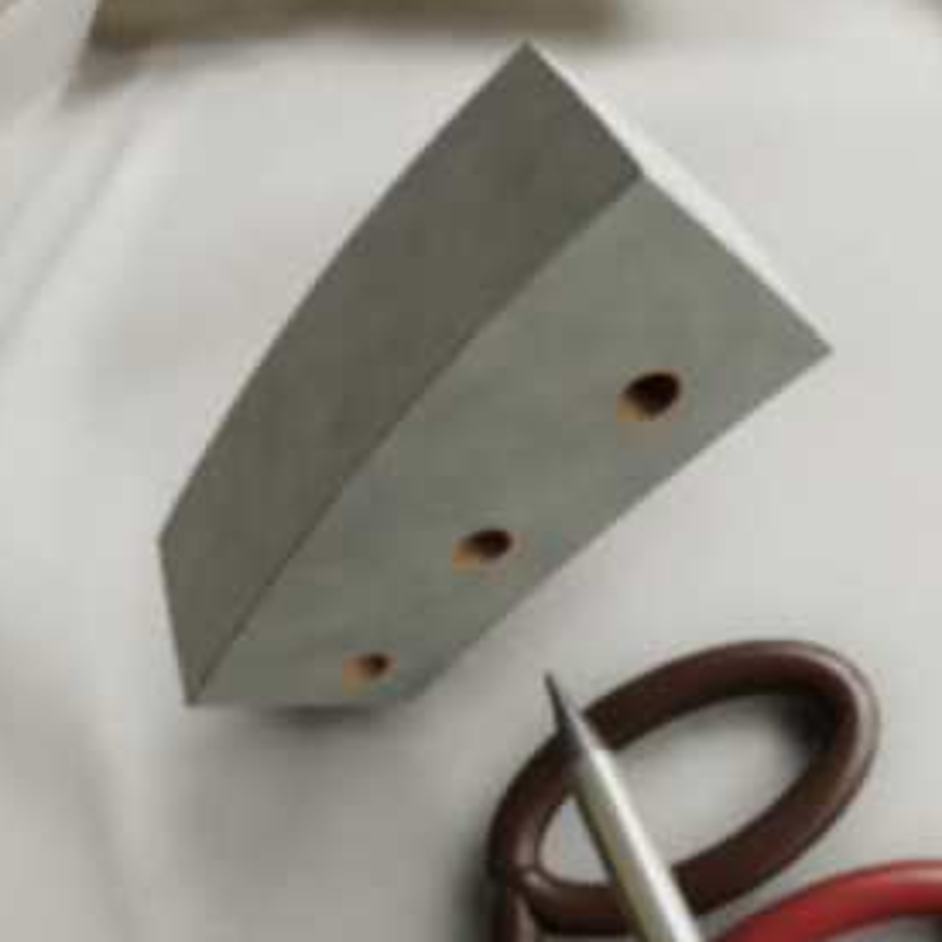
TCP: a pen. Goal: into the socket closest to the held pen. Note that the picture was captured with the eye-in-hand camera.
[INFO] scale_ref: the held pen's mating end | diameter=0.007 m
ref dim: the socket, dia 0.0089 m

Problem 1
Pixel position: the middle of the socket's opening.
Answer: (482, 548)

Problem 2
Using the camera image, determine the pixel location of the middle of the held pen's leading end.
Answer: (547, 671)

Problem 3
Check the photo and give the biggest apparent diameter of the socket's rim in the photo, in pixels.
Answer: 62 px

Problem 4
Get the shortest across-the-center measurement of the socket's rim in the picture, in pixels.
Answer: 32 px

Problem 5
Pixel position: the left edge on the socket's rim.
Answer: (453, 561)

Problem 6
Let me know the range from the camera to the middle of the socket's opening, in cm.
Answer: 11.6 cm

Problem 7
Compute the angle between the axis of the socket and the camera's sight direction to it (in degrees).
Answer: 59°

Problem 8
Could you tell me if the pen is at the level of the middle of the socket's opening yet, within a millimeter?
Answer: No

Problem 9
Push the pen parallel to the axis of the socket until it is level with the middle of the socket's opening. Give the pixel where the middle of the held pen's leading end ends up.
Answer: (494, 543)

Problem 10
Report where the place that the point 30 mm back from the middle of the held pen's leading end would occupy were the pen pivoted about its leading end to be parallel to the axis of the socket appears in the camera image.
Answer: (638, 879)

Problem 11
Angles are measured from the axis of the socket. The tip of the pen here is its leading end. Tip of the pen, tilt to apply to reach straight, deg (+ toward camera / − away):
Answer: 3°

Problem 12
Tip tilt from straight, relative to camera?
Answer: 3° away from the camera.
